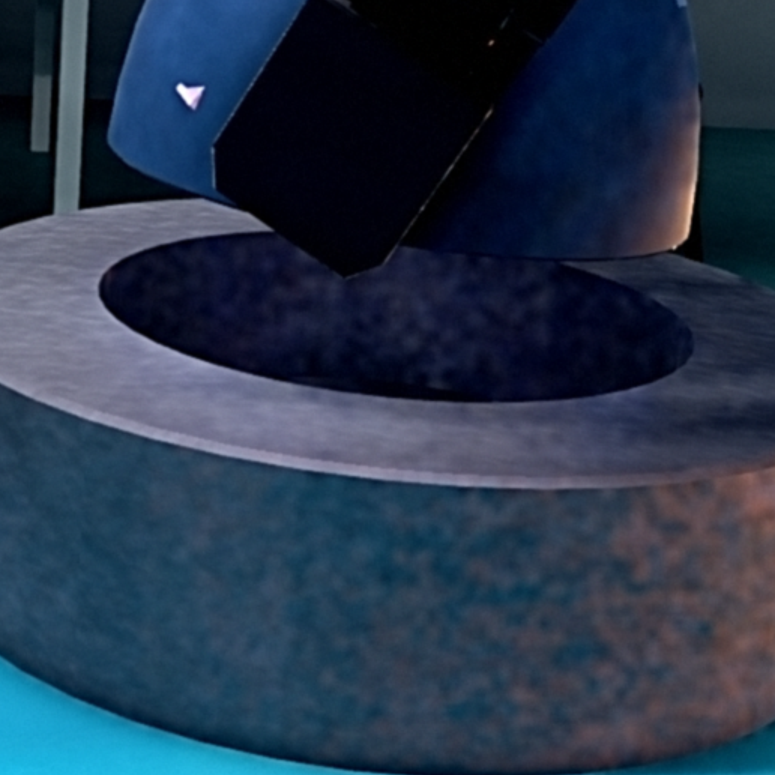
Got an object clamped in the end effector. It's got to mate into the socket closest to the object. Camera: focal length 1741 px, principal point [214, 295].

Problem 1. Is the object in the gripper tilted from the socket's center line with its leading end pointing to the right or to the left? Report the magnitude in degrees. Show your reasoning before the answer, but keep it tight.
Leading end at [394, 178]
10 mm back along its center line: [410, 86]
If it were straight, that would be at [403, 85]
The difference has a component of 7.1 px to the right
At about 9.56 px/mm, that's 7.1 / 9.56 = 0.7 mm
Its rear end leans asin(0.7 / 10) = 4° that way, so its leading end points to the left
Final answer: left, 4°
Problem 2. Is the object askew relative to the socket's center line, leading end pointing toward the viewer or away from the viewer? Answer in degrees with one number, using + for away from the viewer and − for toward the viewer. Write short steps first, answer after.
Leading end at [394, 178]
10 mm back along its center line: [410, 86]
If it were straight, that would be at [403, 85]
The difference has a component of 0.1 px away from the viewer
At about 1.42 px/mm, that's 0.1 / 1.42 = 0.1 mm
Its rear end leans asin(0.1 / 10) = 1° that way, so its leading end points toward the viewer
Final answer: -1
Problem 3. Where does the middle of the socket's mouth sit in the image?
[392, 303]
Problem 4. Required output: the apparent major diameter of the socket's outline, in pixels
597 px
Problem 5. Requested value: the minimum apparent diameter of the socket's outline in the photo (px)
162 px
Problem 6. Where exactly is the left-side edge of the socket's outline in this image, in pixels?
[102, 274]
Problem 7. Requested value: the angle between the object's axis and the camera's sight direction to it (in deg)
79°
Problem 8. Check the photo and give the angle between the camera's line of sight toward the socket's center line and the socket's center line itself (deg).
74°
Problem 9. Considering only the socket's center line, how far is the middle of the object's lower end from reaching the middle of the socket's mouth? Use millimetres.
13.7 mm
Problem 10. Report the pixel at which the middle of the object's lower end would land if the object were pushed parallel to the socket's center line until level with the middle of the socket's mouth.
[382, 301]
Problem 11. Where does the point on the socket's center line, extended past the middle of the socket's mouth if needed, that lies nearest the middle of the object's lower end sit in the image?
[404, 180]
